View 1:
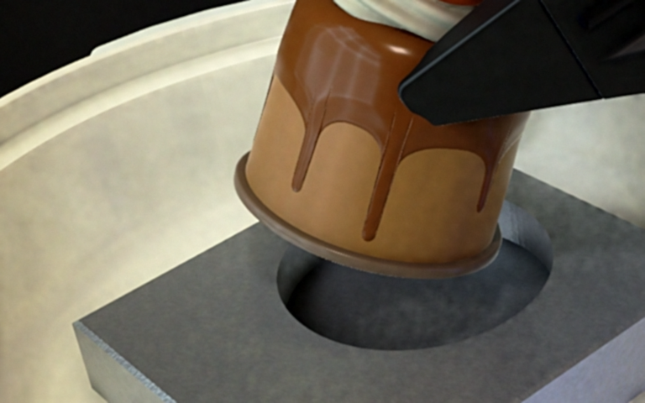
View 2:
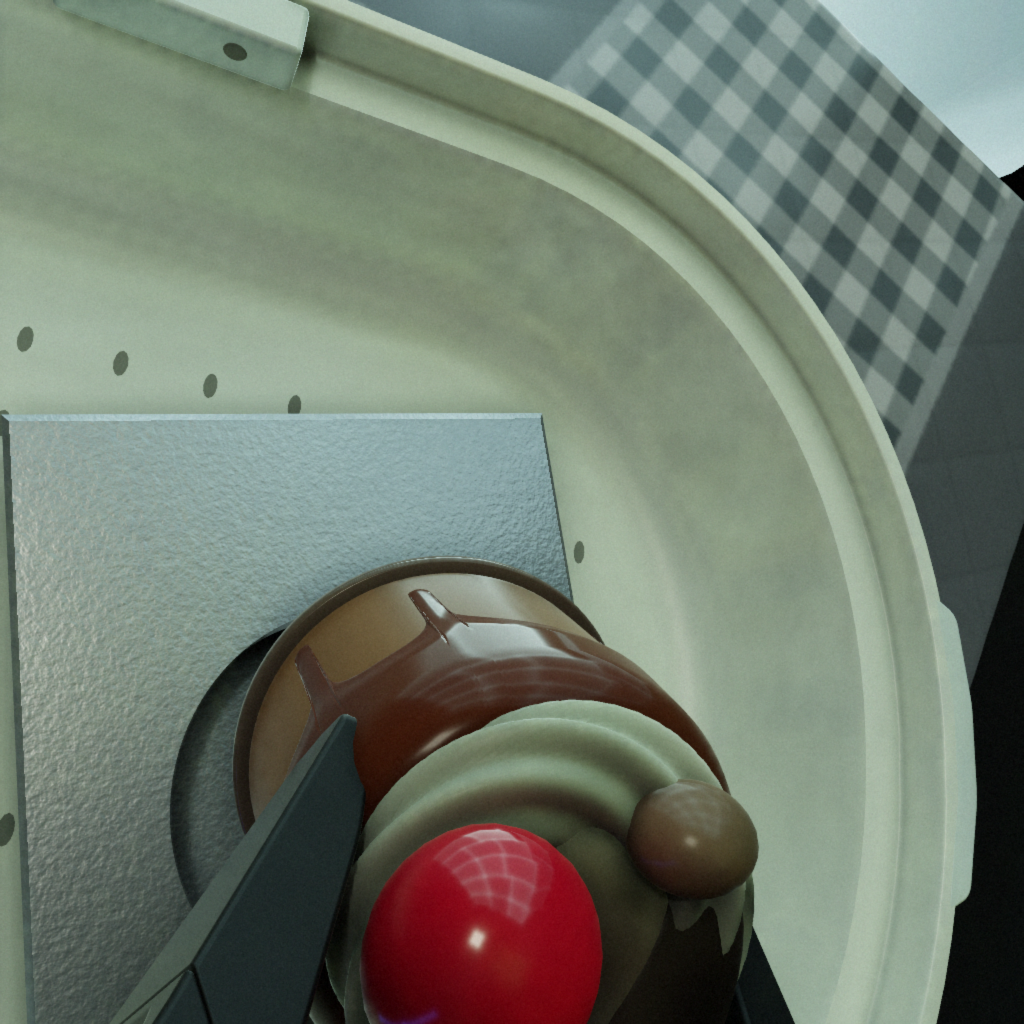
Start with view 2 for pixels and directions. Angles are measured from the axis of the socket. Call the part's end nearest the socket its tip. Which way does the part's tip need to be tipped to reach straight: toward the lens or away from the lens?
Toward the lens, by 7°.
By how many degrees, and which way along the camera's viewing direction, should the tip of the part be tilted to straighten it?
7° toward the camera
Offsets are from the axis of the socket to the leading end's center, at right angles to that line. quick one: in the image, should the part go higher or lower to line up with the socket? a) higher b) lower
b
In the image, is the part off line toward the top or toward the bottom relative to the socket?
Toward the top
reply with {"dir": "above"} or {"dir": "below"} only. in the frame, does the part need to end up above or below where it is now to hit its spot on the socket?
{"dir": "below"}
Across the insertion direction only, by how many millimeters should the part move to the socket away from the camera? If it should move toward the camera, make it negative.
-6.7 mm
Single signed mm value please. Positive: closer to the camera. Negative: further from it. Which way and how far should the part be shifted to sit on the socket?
6.7
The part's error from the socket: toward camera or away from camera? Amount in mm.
Away from camera, 6.7 mm.
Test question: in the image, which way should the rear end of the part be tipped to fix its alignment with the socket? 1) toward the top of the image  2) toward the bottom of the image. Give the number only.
1
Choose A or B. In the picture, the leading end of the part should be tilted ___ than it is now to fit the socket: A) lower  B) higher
A
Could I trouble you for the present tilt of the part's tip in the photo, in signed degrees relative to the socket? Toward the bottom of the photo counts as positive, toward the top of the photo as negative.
-22°
